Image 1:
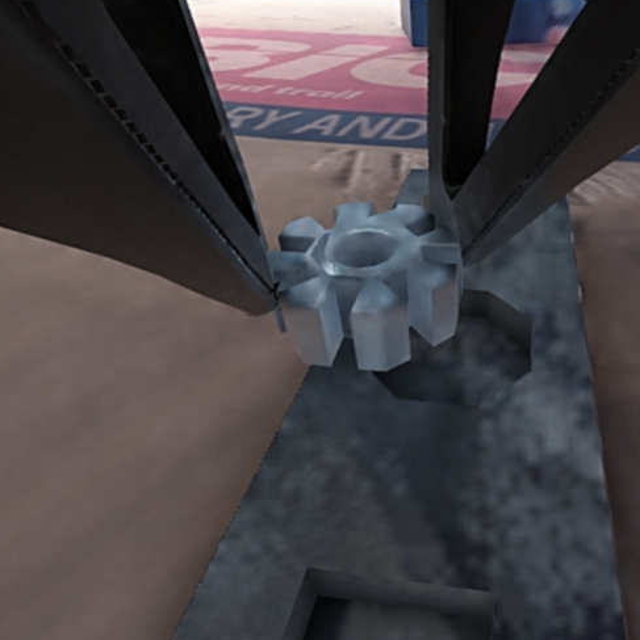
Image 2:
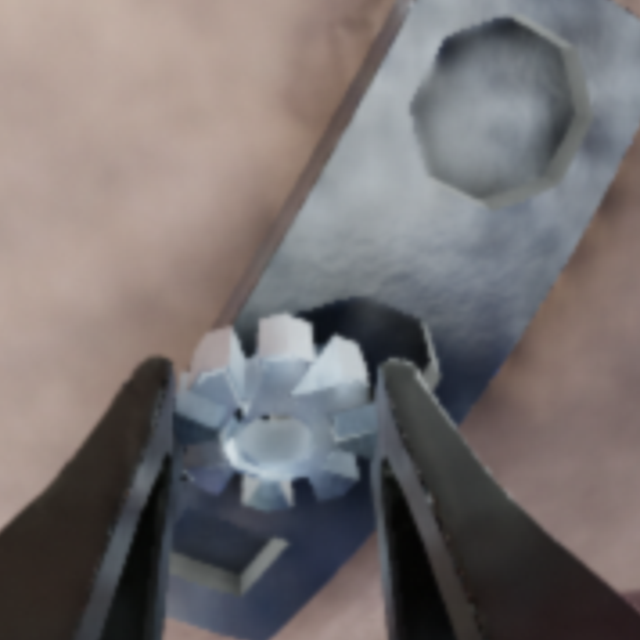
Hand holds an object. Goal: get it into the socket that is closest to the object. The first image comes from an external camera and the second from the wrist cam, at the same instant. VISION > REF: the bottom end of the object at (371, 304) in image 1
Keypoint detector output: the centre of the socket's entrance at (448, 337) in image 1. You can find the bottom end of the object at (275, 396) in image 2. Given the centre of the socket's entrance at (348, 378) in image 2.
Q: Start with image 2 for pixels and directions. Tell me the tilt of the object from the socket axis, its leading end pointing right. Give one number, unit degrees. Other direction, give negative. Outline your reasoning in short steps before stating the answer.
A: Leading end at (275, 396)
10 mm back along its center line: (276, 433)
If it were straight, that would be at (276, 431)
The difference has a component of 0.7 px left
At about 6.76 px/mm, that's 0.7 / 6.76 = 0.1 mm
Its tail end leans asin(0.1 / 10) = 1° that way, so its leading end points right
=> 1

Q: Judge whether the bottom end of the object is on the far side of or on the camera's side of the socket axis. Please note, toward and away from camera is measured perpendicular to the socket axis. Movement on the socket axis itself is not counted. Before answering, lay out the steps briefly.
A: Image 2: leading end at (275, 396), socket at (348, 378)
Image 1: leading end at (371, 304), socket at (448, 337)
Let g be the gap along the axis, d the offset away from image 2's camera, and s the offset to the right in image 2
s ≈ -12.6 mm
In image 2 it looks 0.5 mm out along the axis: 0.54 g + 0.84 d + 0.08 s = 0.5
In image 1 it looks 6.0 mm out along the axis: 0.75 g - 0.59 d + 0.3 s = 6.0
Solving: g = 9.6 mm, d = -4.4 mm
=> Camera's side

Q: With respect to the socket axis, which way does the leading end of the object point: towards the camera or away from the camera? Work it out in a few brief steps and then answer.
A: Leading end at (275, 396)
10 mm back along its center line: (276, 433)
If it were straight, that would be at (276, 431)
The difference has a component of 2.3 px away from the camera
At about 5.09 px/mm, that's 2.3 / 5.09 = 0.5 mm
Its tail end leans asin(0.5 / 10) = 3° that way, so its leading end points towards the camera
=> Towards
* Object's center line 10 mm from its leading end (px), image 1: (365, 257)
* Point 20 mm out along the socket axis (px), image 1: (446, 246)
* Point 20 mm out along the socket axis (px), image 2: (364, 443)
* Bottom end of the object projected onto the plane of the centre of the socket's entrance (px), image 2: (274, 367)
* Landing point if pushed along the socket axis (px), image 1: (377, 345)
